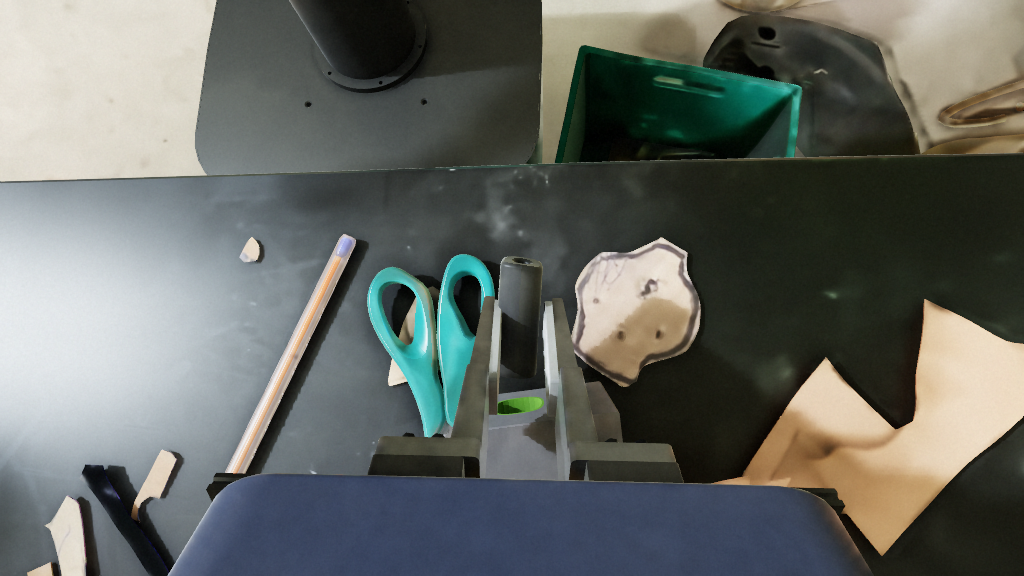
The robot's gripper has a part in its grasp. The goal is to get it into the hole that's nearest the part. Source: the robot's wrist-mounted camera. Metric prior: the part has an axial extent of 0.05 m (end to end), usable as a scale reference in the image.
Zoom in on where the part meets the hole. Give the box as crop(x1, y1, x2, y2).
crop(370, 200, 630, 460)
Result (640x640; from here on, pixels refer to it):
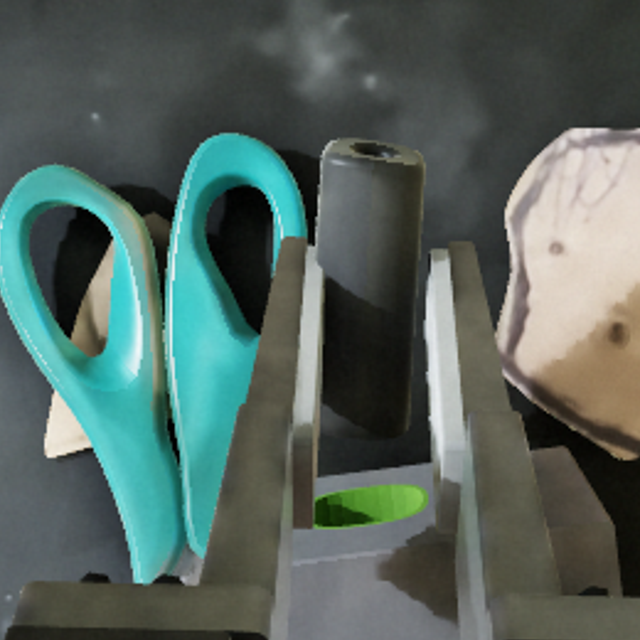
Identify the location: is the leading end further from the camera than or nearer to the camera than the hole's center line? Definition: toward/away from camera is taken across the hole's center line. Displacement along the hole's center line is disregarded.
further
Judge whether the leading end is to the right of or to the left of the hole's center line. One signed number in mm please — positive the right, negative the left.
+0.6
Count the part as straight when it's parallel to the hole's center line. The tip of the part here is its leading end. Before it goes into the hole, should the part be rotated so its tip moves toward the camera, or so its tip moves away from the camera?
It should be rotated so its tip moves toward the camera.
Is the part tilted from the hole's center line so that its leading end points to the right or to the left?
left
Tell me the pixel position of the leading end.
(356, 418)
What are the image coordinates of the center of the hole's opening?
(364, 505)
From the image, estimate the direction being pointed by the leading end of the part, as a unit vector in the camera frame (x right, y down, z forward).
[-0.07, 0.94, 0.33]
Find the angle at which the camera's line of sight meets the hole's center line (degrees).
71
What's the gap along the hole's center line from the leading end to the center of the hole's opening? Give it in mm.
14.0 mm
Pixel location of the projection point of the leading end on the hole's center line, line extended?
(354, 426)
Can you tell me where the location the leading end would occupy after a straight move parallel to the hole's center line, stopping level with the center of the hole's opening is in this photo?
(366, 494)
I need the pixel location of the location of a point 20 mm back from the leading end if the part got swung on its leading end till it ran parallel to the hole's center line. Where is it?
(341, 306)
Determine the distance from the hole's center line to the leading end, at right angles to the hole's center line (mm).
5.6
